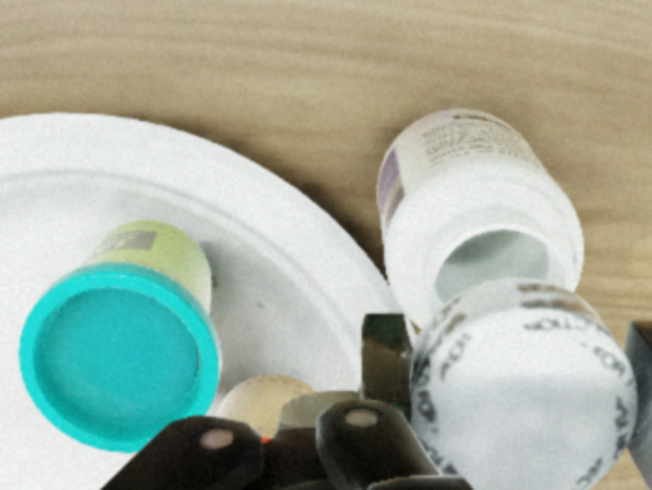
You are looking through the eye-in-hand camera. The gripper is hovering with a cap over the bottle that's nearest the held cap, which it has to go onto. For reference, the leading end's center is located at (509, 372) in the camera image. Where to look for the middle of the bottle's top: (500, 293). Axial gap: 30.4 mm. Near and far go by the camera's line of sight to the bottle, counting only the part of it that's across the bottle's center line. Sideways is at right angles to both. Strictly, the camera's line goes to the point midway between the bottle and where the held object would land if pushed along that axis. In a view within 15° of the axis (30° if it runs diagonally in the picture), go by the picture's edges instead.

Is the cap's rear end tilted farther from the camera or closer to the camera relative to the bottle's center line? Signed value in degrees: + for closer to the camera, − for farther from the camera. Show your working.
If it were straight, the cap would be seen about 29° from end-on
It's seen about 27° from end-on
Its rear end leans 29 - 27 = 2° closer to the camera, so its leading end points farther from the camera
So: +2
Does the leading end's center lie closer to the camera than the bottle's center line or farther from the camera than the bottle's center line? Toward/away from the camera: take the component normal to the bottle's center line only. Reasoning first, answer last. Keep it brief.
Leading end at (509, 372), bottle at (500, 293)
Gap along the axis ≈ 30.4 mm
Pushed straight on, it lands at (487, 306)
Its miss has a component of 7.1 px farther from the camera
Scale that way ≈ 4.34 px/mm
Offset = 7.1 / 4.34 = 1.6 mm
So: Farther
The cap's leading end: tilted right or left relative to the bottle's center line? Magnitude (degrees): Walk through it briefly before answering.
Leading end at (509, 372)
10 mm back along its center line: (519, 397)
If it were straight, that would be at (518, 399)
The difference has a component of 0.6 px right
At about 5.79 px/mm, that's 0.6 / 5.79 = 0.1 mm
Its rear end leans asin(0.1 / 10) = 1° that way, so its leading end points left
So: 1 degree left
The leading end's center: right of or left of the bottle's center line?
Left
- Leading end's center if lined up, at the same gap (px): (525, 358)
